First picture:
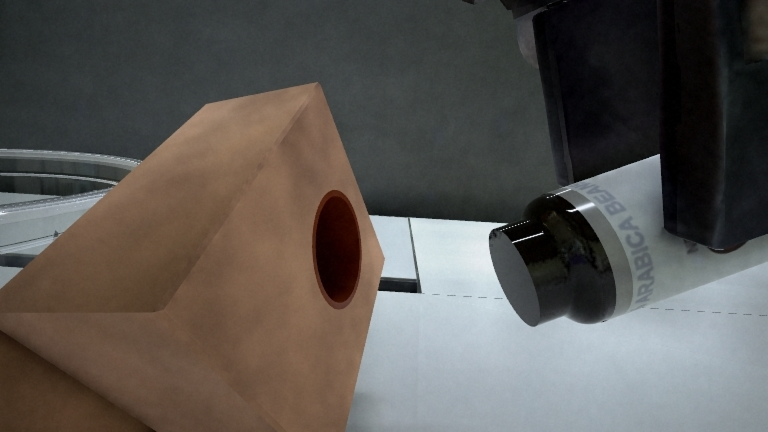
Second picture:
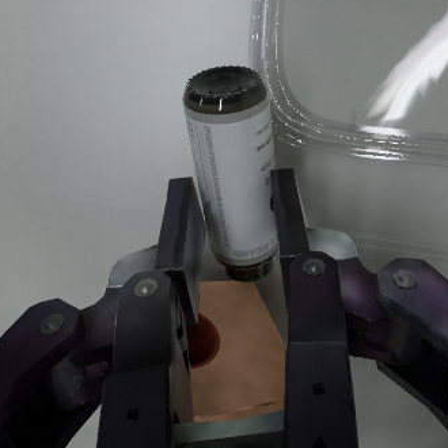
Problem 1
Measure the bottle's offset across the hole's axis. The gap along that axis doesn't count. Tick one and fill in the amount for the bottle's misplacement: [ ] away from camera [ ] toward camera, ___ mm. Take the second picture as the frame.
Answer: Away from camera, 4 mm

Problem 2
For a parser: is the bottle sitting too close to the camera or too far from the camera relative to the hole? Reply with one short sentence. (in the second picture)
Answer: It is too far from the camera.

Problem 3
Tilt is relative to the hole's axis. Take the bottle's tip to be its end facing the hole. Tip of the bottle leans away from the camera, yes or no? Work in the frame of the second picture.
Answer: Yes

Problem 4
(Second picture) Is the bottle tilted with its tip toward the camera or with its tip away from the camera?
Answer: It's tilted 12° with its tip away from the camera.

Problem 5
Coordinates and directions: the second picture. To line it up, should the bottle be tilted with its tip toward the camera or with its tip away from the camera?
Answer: Tilt it 12° with its tip toward the camera.

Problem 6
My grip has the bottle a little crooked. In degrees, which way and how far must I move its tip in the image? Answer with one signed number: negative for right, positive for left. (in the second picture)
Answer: 22°

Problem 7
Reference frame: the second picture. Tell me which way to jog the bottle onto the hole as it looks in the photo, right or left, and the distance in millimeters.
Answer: Left, 12 millimeters

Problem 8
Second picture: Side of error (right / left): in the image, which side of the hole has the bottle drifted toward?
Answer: Right

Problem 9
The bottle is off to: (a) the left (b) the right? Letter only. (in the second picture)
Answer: b
